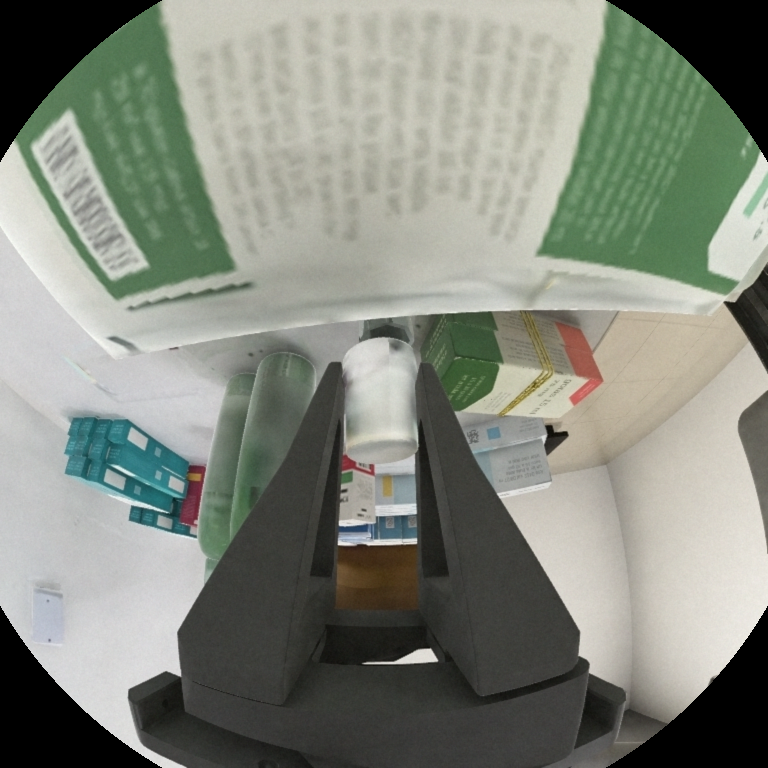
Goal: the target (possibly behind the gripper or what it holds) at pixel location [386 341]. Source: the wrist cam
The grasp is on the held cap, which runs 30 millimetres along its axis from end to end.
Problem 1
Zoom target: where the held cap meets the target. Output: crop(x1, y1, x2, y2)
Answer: crop(260, 240, 490, 470)
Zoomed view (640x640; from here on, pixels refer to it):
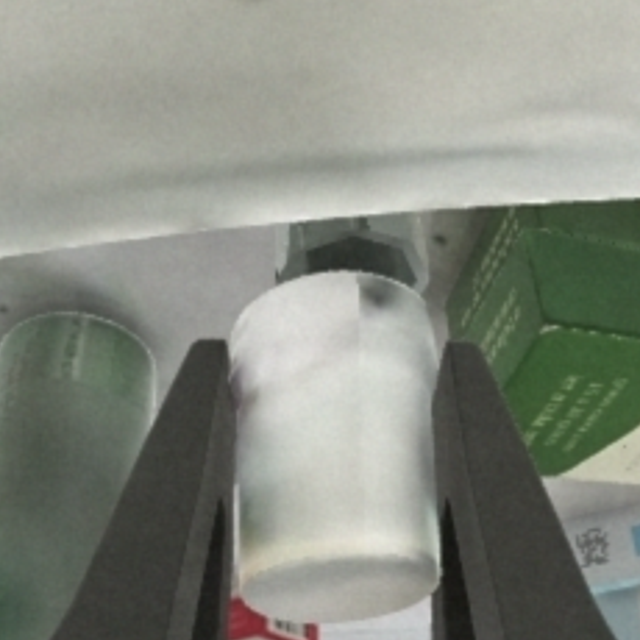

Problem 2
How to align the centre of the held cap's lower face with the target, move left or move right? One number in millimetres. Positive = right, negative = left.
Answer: 2.7
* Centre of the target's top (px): (352, 282)
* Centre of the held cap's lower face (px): (330, 333)
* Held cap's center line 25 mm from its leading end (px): (337, 547)
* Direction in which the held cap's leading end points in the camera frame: [-0.03, -0.83, 0.56]
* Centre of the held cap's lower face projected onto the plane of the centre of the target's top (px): (329, 284)
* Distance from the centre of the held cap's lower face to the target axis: 2.7 mm
